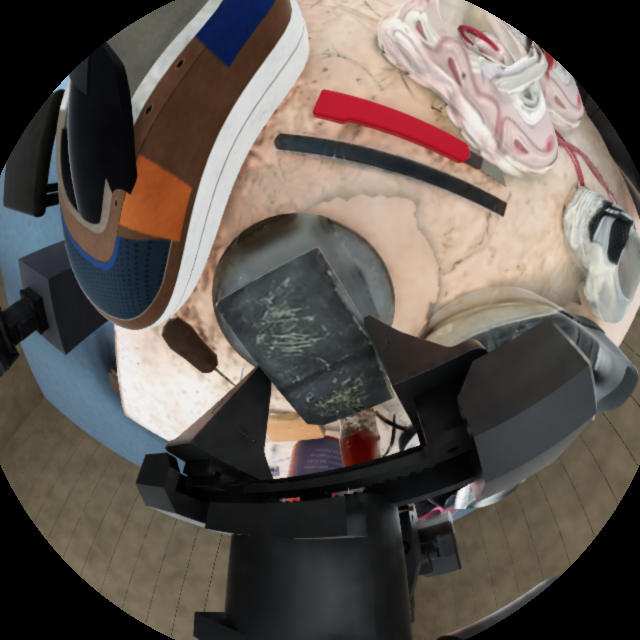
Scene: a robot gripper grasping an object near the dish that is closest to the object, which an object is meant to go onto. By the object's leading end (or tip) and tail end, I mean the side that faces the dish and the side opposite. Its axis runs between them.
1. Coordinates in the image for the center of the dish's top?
[299, 312]
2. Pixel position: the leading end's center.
[314, 346]
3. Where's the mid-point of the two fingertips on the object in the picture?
[314, 345]
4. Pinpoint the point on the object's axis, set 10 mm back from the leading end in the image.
[312, 355]
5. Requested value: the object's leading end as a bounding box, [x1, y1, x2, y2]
[220, 237, 397, 418]
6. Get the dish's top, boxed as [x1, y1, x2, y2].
[213, 215, 393, 382]
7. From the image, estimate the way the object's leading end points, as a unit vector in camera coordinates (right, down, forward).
[0.08, -0.41, 0.91]
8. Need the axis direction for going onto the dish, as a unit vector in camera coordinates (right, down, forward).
[0.04, -0.46, 0.88]
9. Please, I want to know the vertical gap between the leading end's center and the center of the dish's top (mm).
31.2 mm
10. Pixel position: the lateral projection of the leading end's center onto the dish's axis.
[293, 335]
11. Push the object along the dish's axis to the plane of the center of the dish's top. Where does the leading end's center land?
[317, 322]
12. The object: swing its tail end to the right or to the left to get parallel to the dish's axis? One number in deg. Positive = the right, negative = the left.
2
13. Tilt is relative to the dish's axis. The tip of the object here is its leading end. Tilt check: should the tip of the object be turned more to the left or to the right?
left
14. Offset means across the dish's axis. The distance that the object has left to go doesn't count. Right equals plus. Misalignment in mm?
13.7 mm
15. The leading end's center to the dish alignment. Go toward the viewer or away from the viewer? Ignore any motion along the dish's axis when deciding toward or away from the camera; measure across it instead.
toward
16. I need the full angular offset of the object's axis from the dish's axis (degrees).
4°
